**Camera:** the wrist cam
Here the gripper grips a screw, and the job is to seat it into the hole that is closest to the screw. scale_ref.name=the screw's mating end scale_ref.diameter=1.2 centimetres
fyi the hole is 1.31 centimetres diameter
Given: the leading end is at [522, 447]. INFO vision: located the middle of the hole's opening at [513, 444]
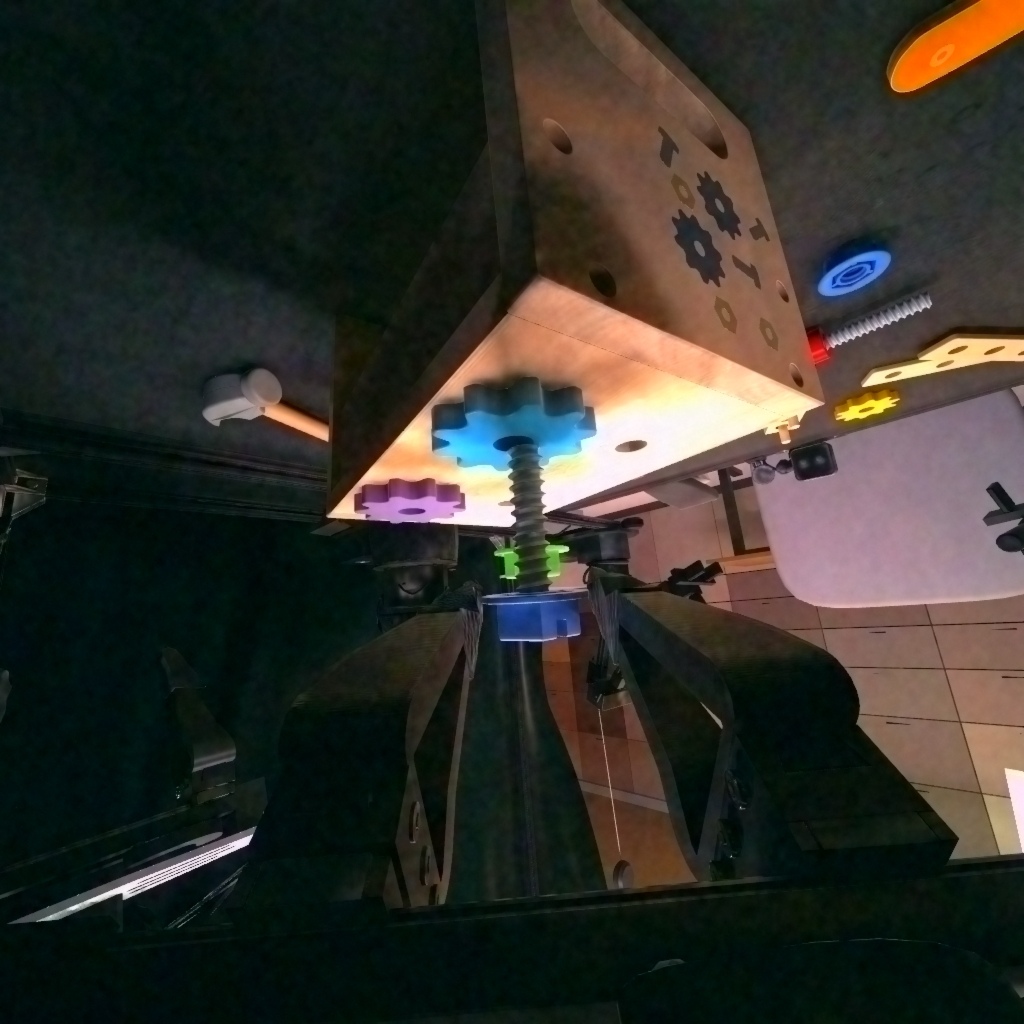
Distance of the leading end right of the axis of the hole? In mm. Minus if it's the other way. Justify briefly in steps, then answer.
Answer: Leading end at [522, 447], hole at [513, 444]
Gap along the axis ≈ 1.6 mm
Pushed straight in, it lands at [522, 443]
Its miss has a component of 8.9 px right
Scale that way ≈ 3.05 px/mm
Offset = 8.9 / 3.05 = 2.9 mm
Final answer: 2.9
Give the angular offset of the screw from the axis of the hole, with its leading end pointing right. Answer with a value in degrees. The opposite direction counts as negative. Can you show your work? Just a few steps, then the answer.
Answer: Leading end at [522, 447]
50 mm back along its center line: [534, 603]
If it were straight, that would be at [537, 603]
The difference has a component of 3.0 px left
At about 3.28 px/mm, that's 3.0 / 3.28 = 0.9 mm
Its rear end leans asin(0.9 / 50) = 1° that way, so its leading end points right
Final answer: 1
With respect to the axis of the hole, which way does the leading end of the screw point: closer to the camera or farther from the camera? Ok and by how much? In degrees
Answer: 5° closer
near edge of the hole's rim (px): [512, 436]
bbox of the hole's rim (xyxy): [493, 435, 533, 451]
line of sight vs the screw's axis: 73°
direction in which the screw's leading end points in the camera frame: [-0.07, -0.99, 0.15]
